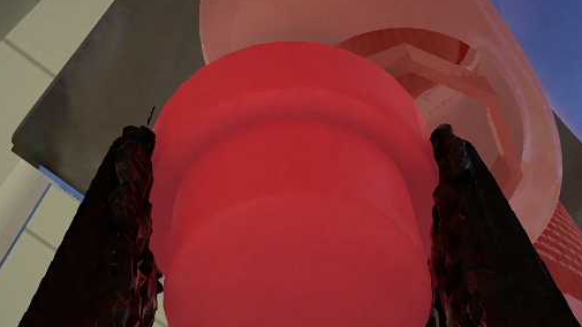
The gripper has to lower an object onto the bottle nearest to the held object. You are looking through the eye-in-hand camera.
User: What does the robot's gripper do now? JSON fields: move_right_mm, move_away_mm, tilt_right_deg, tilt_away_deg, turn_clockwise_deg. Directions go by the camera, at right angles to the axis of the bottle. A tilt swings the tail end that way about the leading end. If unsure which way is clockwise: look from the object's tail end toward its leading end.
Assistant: {"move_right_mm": 14.4, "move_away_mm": 3.9, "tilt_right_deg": 0, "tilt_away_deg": -7, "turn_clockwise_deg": 0}
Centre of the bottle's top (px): [403, 173]
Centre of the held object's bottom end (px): [289, 173]
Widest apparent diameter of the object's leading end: 286 px
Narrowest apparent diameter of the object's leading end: 245 px
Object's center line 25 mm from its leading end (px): [296, 296]
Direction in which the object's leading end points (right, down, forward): [0.02, -0.48, 0.88]
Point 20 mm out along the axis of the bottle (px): [423, 246]
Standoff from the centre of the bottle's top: 3.6 mm
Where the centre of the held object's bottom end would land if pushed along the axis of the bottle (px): [288, 162]
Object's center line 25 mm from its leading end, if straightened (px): [290, 271]
